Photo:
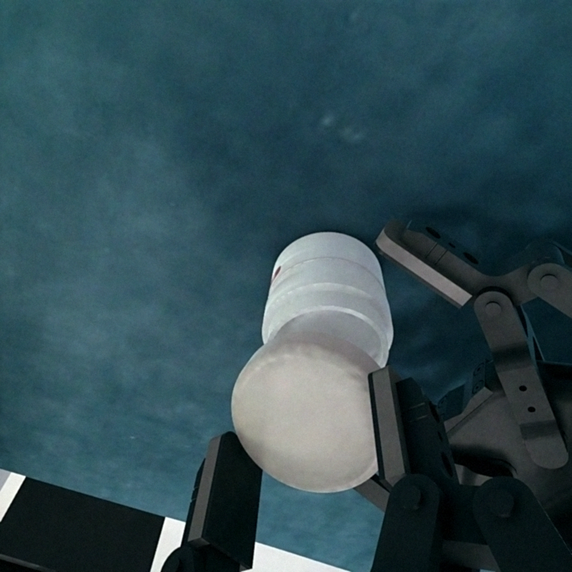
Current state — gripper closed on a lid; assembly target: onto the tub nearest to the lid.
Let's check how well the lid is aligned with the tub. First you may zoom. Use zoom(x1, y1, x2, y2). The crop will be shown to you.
zoom(160, 220, 440, 500)
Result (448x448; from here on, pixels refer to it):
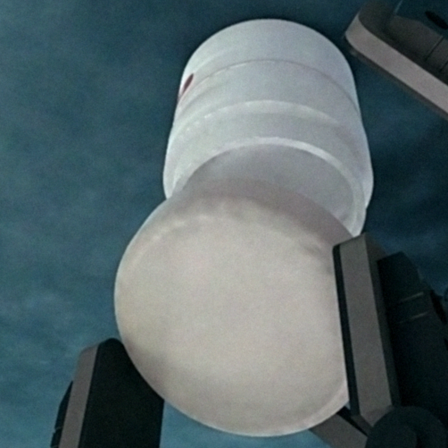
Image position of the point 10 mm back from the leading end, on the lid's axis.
x=237, y=321
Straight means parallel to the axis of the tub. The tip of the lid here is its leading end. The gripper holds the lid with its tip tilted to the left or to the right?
The tip is tilted to the right.
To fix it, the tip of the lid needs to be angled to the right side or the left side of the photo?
It needs to be angled to the left side.
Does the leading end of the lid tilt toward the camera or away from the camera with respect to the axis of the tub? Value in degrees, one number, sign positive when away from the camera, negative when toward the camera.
19
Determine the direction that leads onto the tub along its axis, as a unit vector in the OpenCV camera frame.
[0.07, -0.58, 0.81]
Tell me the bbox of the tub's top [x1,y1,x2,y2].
[170, 138, 363, 279]
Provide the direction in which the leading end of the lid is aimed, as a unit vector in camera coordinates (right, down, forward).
[0.28, -0.27, 0.92]
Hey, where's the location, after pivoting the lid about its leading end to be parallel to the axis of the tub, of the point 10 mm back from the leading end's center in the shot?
x=247, y=334
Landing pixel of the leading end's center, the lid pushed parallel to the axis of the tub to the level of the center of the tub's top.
x=249, y=242
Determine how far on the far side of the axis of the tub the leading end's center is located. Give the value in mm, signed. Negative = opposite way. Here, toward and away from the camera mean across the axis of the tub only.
9
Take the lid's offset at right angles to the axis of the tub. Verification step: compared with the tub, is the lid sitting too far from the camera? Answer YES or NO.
YES
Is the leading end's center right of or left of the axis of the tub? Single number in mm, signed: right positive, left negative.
-4
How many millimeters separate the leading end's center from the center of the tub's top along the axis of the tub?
16 mm
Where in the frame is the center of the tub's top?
x=266, y=213
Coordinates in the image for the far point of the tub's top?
x=265, y=280
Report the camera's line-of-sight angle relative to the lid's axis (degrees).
33°
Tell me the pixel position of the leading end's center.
x=248, y=296
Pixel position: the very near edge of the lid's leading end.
x=259, y=178
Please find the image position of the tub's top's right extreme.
x=365, y=216
